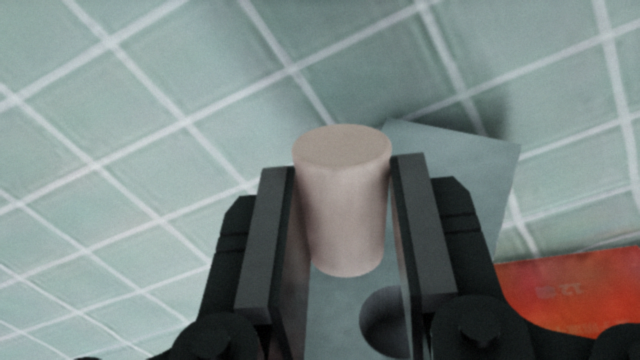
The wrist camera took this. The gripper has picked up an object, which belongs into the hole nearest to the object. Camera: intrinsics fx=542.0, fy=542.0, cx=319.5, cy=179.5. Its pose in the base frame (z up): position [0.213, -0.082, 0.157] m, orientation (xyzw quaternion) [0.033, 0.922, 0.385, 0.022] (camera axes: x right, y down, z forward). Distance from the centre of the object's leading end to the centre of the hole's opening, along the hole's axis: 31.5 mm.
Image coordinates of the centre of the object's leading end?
x=346, y=254

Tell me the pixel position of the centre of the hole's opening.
x=400, y=320

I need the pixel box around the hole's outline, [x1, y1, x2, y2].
[358, 285, 442, 359]

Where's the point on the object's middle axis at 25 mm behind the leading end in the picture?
x=341, y=153

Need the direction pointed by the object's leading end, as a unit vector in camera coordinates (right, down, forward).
[0.06, 0.86, 0.51]

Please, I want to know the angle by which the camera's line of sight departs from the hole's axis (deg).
30°

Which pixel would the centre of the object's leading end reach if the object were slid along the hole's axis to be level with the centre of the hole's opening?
x=351, y=327

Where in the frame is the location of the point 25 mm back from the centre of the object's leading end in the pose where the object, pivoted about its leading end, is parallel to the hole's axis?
x=340, y=172

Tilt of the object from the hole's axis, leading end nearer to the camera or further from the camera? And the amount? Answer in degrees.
Nearer, 14°

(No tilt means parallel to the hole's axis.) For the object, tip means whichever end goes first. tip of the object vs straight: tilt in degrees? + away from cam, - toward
-14°

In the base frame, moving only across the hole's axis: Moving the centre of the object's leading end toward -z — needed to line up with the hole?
Yes

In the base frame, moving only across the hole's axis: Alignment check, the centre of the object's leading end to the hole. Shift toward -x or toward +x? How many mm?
-x, 12.6 mm

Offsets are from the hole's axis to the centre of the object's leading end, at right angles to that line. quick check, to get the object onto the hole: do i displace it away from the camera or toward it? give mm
away from the camera, 2.5 mm

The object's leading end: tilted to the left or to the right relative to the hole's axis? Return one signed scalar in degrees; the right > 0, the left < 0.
0

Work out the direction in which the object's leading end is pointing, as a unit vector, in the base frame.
[0.01, 0.97, 0.25]

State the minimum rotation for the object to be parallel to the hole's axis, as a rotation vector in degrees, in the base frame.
[-14, 0, 0]

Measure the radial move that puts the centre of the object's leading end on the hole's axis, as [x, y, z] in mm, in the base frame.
[-12.6, 0.0, -1.8]

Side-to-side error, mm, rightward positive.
-12.5 mm

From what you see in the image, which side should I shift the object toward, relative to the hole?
The right
